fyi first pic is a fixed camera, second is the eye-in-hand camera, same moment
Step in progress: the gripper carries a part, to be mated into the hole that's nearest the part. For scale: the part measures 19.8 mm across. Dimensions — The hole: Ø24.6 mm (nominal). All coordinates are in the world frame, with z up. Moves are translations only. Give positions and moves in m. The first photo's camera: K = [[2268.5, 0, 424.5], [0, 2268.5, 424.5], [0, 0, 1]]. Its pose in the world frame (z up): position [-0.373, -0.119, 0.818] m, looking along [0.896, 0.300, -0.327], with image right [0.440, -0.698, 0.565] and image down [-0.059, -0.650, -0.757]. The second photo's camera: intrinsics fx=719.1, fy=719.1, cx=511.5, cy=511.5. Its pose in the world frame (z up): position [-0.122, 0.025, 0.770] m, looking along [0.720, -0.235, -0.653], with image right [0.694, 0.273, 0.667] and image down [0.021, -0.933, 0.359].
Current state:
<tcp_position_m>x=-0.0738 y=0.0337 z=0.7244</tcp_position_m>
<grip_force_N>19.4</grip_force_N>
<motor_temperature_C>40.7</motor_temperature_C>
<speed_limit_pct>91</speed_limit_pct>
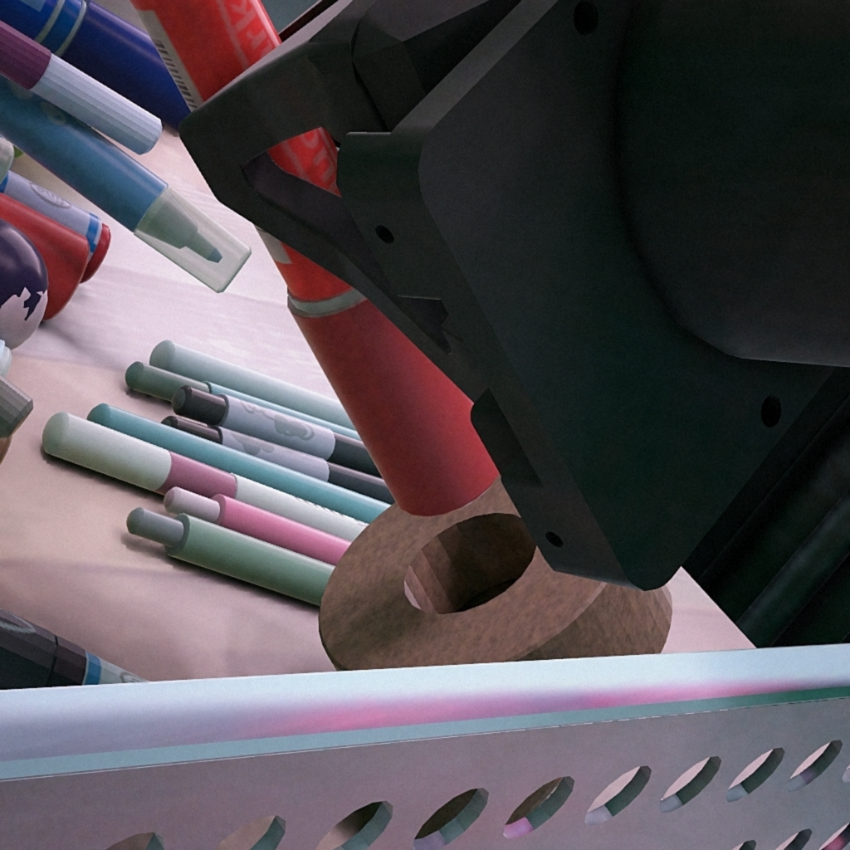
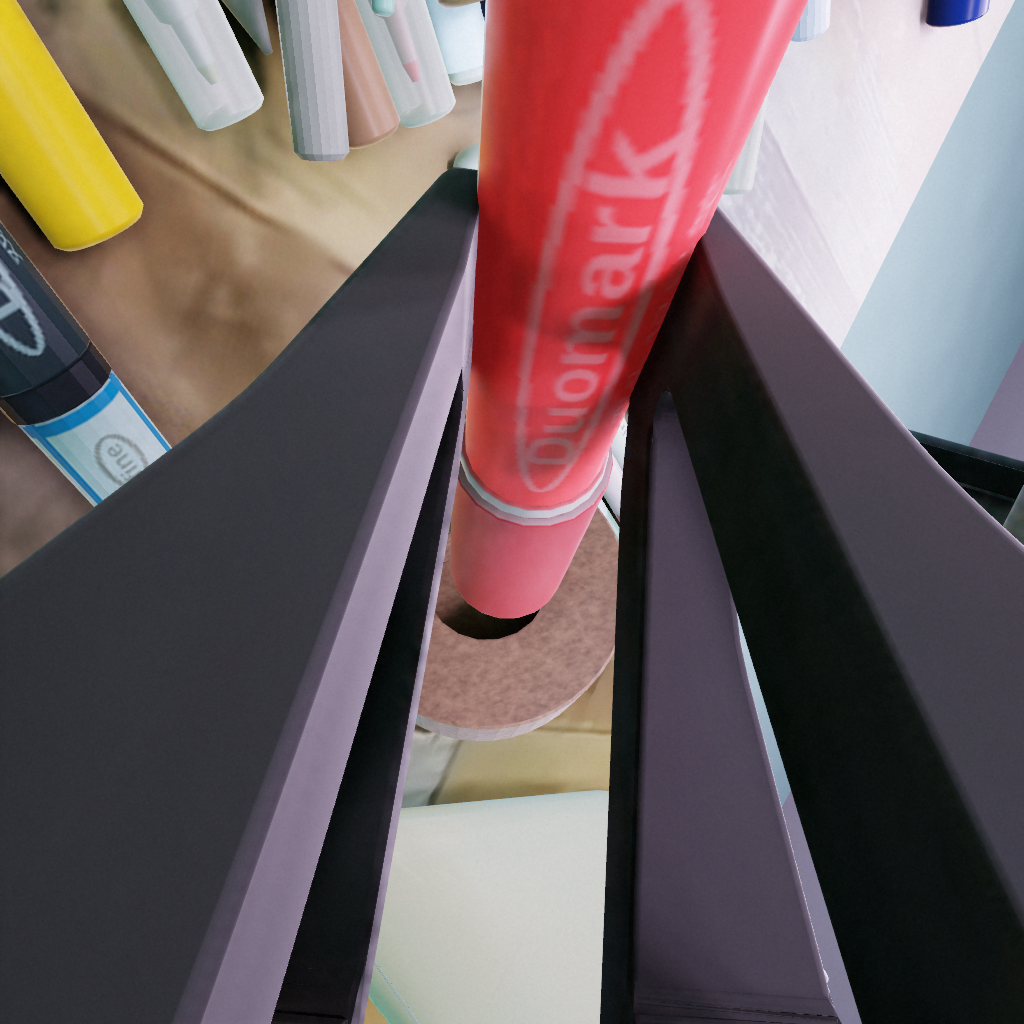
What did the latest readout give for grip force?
19.4 N
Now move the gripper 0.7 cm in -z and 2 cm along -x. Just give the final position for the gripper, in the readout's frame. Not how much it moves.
x=-0.0938 y=0.0337 z=0.7174
